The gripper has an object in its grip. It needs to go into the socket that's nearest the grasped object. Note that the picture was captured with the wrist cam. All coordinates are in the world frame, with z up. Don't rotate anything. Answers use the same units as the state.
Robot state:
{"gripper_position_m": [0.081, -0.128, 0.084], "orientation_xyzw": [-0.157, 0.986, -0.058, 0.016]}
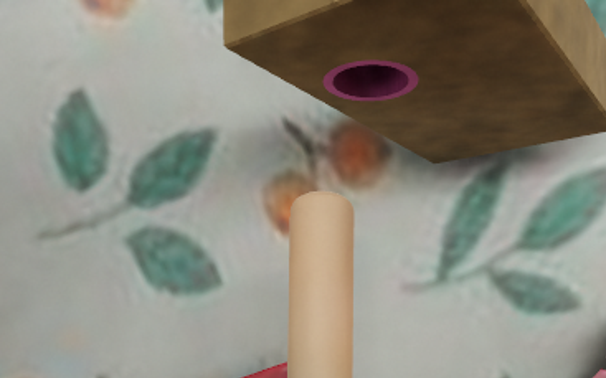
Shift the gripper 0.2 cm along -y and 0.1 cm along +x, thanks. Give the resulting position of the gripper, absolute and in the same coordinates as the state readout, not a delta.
[0.082, -0.130, 0.084]
